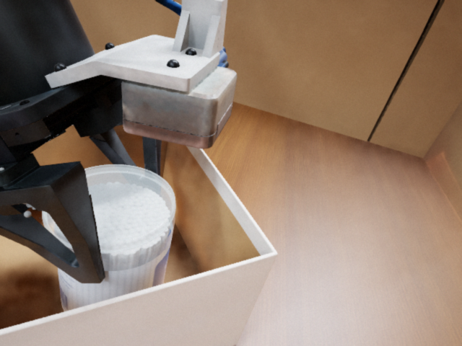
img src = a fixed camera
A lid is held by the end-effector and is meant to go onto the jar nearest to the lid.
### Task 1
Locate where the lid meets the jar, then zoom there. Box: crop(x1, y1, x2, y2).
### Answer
crop(0, 100, 240, 340)
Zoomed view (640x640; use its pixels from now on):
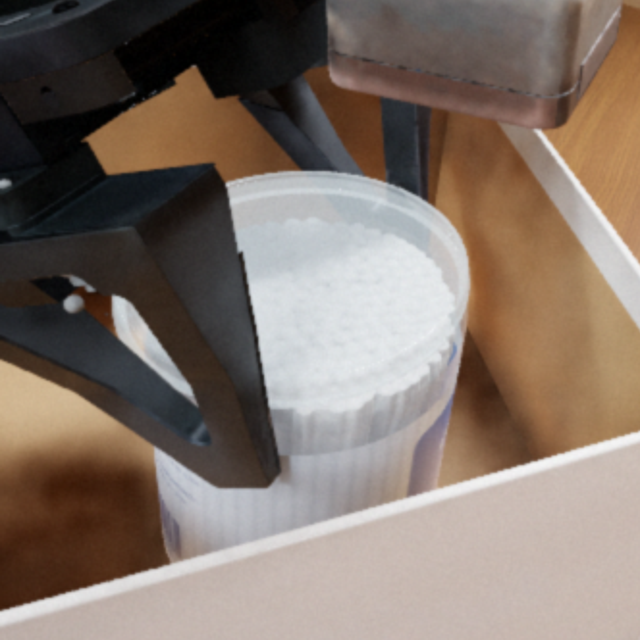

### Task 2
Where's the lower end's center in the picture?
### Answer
(301, 282)

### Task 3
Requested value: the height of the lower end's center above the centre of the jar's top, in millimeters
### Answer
6 mm

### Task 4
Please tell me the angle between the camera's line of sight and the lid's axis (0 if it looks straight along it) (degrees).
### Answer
49°

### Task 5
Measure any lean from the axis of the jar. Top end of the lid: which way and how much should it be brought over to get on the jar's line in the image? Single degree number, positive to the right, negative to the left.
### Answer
4°

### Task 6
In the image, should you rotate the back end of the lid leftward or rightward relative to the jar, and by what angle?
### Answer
Rightward, 4°

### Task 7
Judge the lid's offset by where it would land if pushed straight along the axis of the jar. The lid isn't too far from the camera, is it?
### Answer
Yes, it is.

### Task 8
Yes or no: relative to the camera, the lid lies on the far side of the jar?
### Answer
Yes

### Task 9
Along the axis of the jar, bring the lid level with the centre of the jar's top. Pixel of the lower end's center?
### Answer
(301, 299)

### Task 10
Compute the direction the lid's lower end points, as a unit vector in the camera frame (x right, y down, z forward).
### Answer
[-0.15, 0.82, 0.56]

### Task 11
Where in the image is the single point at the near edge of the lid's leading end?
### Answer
(294, 409)

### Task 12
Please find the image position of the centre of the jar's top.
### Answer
(314, 303)

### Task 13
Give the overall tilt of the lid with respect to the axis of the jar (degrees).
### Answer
4°
